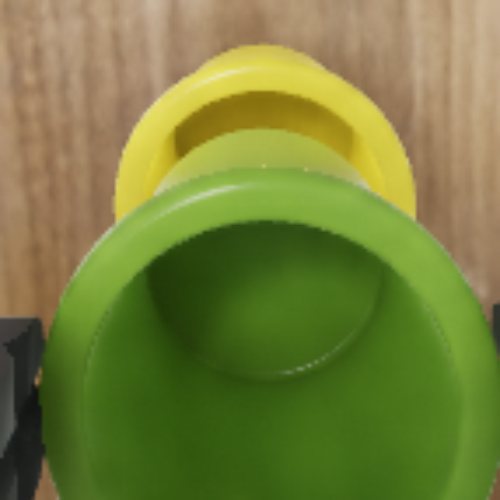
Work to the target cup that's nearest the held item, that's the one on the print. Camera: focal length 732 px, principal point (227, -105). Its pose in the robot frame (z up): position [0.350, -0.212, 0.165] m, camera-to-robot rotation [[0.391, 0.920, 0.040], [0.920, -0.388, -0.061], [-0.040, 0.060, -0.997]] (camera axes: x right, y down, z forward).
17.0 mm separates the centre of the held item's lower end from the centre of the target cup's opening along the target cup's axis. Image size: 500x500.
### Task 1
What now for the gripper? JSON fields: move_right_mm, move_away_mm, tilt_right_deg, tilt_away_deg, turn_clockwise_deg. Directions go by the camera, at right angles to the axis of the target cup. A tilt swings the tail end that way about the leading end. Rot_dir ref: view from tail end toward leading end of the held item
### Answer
{"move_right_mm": 0.2, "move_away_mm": 2.1, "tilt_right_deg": -1, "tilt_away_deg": 4, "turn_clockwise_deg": 0}

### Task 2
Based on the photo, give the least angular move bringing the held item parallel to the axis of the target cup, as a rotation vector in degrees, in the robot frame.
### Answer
[2, 4, 0]

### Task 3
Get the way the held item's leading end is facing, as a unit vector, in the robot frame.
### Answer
[0.06, -0.03, -1.00]

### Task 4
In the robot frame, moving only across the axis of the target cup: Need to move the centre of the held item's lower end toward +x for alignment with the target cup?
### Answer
yes
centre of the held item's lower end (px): (263, 252)
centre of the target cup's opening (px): (264, 212)
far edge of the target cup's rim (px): (266, 331)
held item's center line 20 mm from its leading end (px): (266, 325)
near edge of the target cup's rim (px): (262, 90)
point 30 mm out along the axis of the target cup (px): (266, 317)
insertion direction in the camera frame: [0.04, -0.06, 1.00]
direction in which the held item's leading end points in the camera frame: [0.03, 0.01, 1.00]
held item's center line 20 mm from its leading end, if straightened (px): (265, 336)
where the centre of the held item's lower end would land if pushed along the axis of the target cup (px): (262, 200)
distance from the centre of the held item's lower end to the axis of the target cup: 2 mm
